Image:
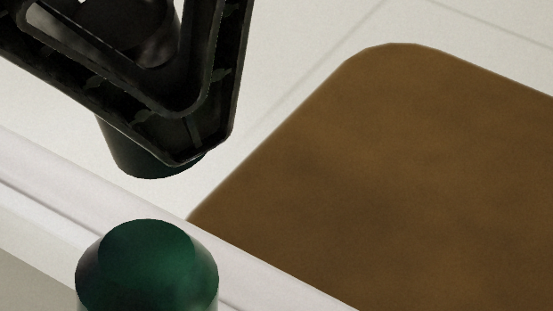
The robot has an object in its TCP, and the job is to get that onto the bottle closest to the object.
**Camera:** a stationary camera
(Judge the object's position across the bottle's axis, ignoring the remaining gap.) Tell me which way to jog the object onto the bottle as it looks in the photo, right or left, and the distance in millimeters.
Left, 3.5 millimeters

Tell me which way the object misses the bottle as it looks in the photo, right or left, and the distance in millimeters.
Right, 3.5 millimeters

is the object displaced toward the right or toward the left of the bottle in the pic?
toward the right

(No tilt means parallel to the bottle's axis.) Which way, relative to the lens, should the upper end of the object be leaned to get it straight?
Away from the lens

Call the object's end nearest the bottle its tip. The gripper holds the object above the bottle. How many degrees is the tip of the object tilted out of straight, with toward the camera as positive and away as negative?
-2°

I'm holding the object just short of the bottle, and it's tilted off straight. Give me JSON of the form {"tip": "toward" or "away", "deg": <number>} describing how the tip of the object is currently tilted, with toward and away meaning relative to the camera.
{"tip": "away", "deg": 2}

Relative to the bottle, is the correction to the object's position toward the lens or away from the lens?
Toward the lens

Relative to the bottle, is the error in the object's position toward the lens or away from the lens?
Away from the lens

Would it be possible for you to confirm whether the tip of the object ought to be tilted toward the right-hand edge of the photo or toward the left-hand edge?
It ought to be tilted toward the left-hand edge.
